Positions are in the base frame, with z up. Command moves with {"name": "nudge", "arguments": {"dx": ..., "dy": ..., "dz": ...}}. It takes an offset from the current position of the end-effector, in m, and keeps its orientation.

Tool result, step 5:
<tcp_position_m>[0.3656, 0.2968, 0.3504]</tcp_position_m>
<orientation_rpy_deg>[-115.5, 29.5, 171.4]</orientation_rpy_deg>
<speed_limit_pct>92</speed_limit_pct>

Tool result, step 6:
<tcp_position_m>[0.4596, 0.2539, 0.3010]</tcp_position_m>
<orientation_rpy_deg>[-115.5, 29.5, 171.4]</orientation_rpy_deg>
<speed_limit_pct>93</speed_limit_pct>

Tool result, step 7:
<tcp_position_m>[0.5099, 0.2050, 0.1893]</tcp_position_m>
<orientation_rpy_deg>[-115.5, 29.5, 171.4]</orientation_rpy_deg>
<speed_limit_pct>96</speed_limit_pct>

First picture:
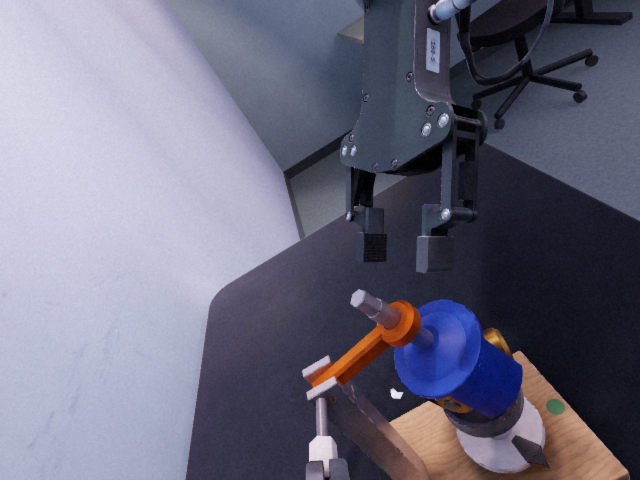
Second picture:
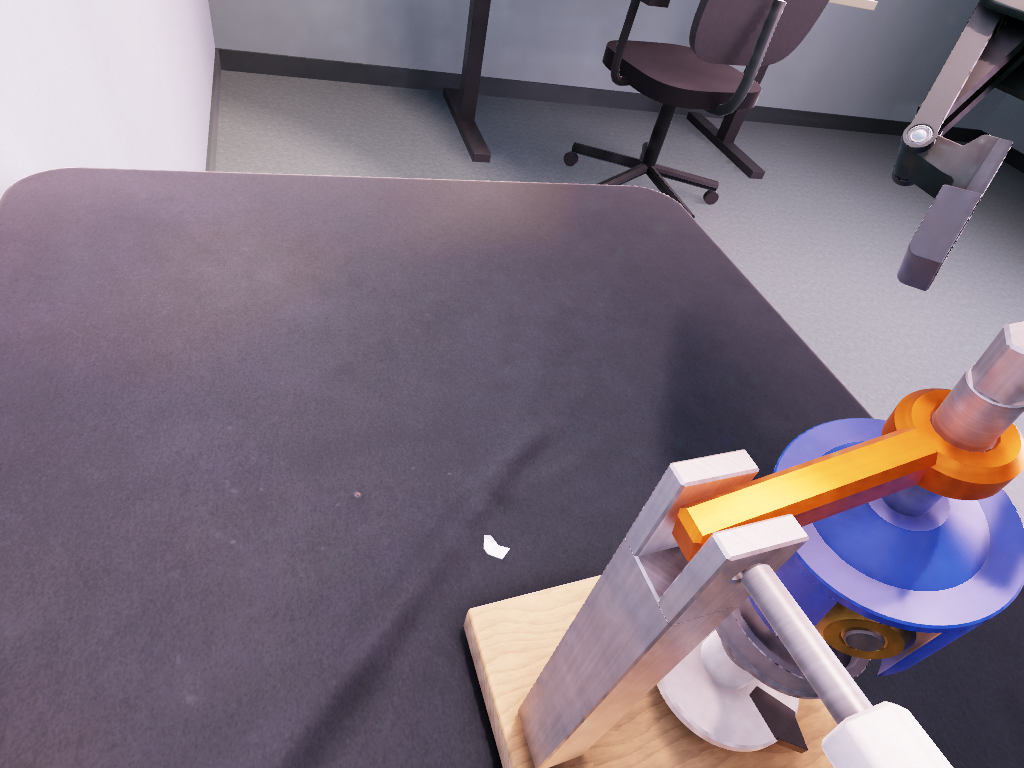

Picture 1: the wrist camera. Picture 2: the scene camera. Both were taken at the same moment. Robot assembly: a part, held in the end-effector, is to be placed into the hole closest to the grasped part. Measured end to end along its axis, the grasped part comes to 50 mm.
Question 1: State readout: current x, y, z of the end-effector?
[0.5099, 0.2050, 0.1893]
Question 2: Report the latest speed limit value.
96%
